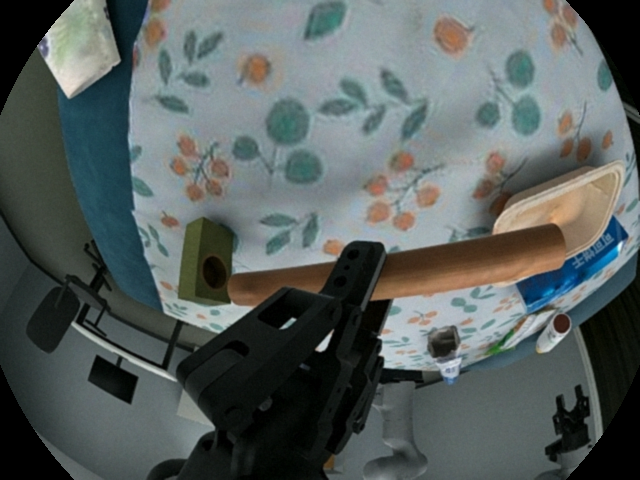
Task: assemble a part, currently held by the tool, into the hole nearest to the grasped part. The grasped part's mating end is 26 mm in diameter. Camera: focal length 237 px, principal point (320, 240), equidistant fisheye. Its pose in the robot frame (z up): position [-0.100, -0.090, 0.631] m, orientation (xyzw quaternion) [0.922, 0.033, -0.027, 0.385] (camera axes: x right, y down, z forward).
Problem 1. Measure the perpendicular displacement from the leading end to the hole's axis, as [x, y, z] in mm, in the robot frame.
[-3.3, 6.5, -17.5]
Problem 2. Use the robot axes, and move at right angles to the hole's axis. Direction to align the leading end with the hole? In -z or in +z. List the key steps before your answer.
Move down in the image ≈ -17.7 mm, along [0.31, -0.61, 0.73]
Move away from the camera ≈ 6.7 mm, along [0.33, -0.65, -0.69]
z: -17.7 × 0.73 + 6.7 × -0.69 = -17.5 mm
=> -z
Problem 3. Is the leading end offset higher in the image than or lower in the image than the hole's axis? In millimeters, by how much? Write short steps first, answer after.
Leading end at (237, 289), hole at (215, 272)
Gap along the axis ≈ 29.1 mm
Pushed straight in, it lands at (214, 293)
Its miss has a component of 20.3 px down in the image
Scale that way ≈ 1.14 px/mm
Offset = 20.3 / 1.14 = 17.8 mm
=> Lower, 17.8 mm
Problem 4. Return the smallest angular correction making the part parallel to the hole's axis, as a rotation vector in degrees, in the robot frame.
[-3, 6, -1]
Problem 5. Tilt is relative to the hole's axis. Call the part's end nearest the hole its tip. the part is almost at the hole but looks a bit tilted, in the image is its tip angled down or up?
its tip is angled up.
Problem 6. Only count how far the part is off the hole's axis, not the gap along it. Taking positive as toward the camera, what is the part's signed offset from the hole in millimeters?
+6.7 mm
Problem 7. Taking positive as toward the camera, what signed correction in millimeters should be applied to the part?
-6.7 mm
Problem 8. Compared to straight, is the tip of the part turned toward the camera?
No
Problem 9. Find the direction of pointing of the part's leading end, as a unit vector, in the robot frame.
[-0.88, -0.46, -0.11]
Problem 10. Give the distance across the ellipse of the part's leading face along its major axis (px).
32 px
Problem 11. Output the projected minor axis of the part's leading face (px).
22 px
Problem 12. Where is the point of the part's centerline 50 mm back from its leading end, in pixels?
(289, 285)
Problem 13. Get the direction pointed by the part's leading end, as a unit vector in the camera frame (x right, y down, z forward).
[-0.89, 0.17, 0.43]
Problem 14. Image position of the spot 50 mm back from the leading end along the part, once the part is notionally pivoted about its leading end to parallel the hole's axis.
(291, 279)
